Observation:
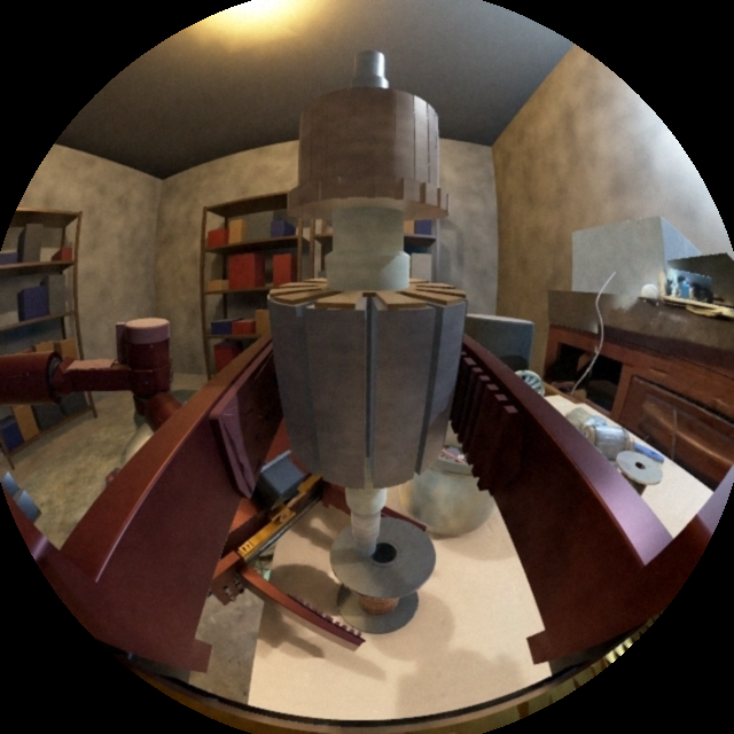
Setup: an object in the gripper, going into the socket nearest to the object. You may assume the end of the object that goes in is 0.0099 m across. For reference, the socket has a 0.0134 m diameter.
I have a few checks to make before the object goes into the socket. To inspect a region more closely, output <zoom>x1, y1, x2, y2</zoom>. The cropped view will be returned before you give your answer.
<zoom>300, 490, 420, 610</zoom>
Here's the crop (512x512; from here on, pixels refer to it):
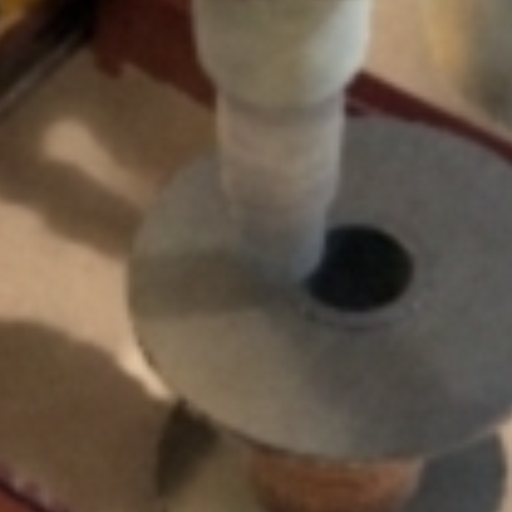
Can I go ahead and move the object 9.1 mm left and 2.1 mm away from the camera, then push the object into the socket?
Not yet. That move goes the wrong way. Swing the object's top 10° away from the camera, pivoting on its leading end. Move the object 9.1 mm right and 2.1 mm away from the camera. Then slide it straight in.
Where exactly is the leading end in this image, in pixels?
(279, 251)
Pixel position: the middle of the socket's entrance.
(355, 267)
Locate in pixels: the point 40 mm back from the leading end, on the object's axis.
(280, 70)
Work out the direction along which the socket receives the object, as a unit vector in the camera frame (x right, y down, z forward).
[-0.02, 0.96, 0.26]
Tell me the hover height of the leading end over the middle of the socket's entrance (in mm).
5.6 mm
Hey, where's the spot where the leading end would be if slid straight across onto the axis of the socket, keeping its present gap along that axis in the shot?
(358, 242)
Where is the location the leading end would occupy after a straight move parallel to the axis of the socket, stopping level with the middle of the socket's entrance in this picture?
(278, 276)
